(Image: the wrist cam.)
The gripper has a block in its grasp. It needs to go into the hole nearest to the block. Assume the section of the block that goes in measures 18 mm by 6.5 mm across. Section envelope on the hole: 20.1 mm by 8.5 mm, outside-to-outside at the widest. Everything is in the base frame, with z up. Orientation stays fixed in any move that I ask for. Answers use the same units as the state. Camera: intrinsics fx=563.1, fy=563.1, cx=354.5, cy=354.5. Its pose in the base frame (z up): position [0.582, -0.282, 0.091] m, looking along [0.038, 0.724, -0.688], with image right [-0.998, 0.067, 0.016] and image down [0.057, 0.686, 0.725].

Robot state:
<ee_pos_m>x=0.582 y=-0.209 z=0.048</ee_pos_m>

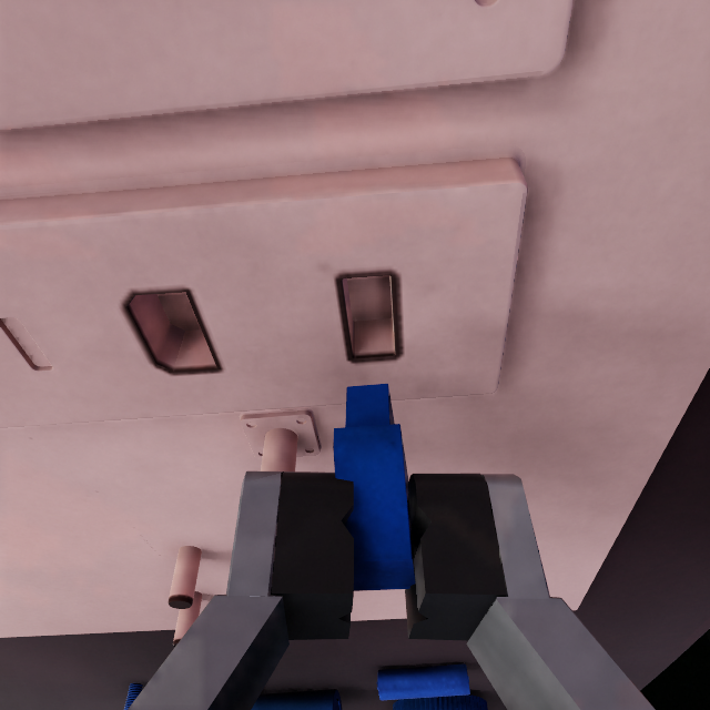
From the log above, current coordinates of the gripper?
x=0.582 y=-0.209 z=0.048
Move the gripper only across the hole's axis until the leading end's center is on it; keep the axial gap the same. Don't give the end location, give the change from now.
x=0.000 y=-0.003 z=0.000
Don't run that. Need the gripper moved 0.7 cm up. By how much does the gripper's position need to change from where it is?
x=0.000 y=0.000 z=0.007
